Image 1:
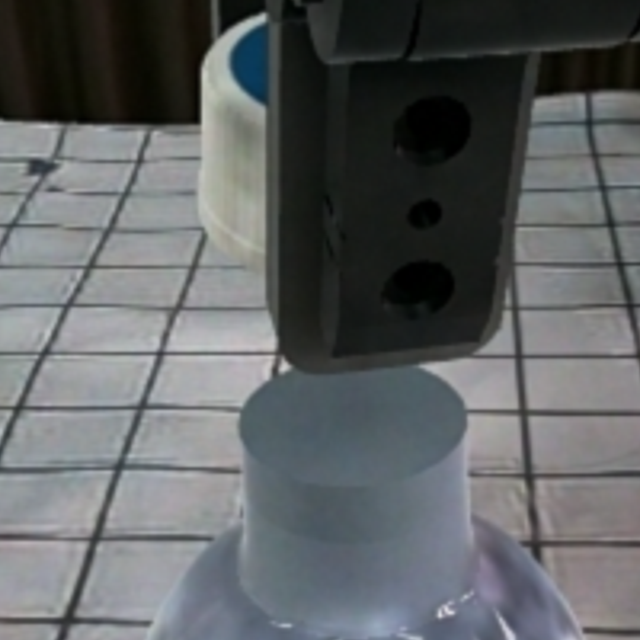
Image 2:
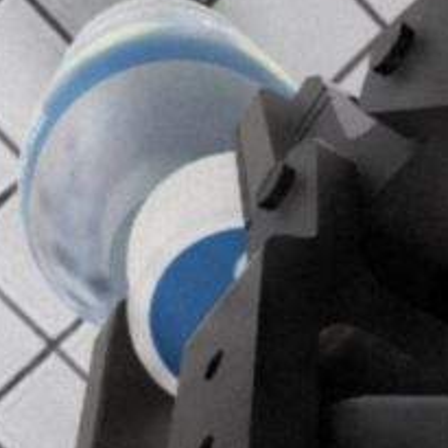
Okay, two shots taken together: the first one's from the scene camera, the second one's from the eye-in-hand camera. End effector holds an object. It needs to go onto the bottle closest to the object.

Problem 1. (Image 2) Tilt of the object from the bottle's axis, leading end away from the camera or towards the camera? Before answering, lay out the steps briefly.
Leading end at (241, 257)
10 mm back along its center line: (245, 291)
If it were straight, that would be at (248, 278)
The difference has a component of 12.1 px away from the camera
At about 7.43 px/mm, that's 12.1 / 7.43 = 1.6 mm
Its rear end leans asin(1.6 / 10) = 9° that way, so its leading end points towards the camera
Answer: towards

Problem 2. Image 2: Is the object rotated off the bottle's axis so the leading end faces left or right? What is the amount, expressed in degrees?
right, 4°

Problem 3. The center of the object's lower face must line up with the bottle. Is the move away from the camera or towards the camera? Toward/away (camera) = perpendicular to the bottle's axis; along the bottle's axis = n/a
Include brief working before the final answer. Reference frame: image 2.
Image 2: leading end at (241, 257), bottle at (187, 263)
Image 1: leading end at (343, 206), bottle at (352, 417)
Let g be the gap along the axis, d the offset away from image 2's camera, and s the offset to the right in image 2
s ≈ 7.8 mm
In image 2 it looks 0.3 mm out along the axis: 0.28 g + 0.96 d - 0.07 s = 0.3
In image 1 it looks 22.6 mm out along the axis: 0.83 g - 0.31 d + 0.47 s = 22.6
Solving: g = 20.9 mm, d = -5.2 mm
Answer: away
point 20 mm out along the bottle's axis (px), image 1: (346, 254)
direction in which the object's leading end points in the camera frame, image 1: [-0.05, 0.78, 0.62]
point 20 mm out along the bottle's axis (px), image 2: (194, 304)
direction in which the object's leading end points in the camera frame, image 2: [-0.01, -0.35, 0.94]
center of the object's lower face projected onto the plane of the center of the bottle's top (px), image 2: (228, 219)
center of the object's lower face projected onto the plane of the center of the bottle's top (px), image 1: (350, 370)

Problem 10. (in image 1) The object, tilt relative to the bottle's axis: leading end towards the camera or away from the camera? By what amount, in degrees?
away, 9°

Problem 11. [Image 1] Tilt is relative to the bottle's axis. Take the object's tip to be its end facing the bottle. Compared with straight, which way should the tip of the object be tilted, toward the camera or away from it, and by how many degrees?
Toward the camera, 9°
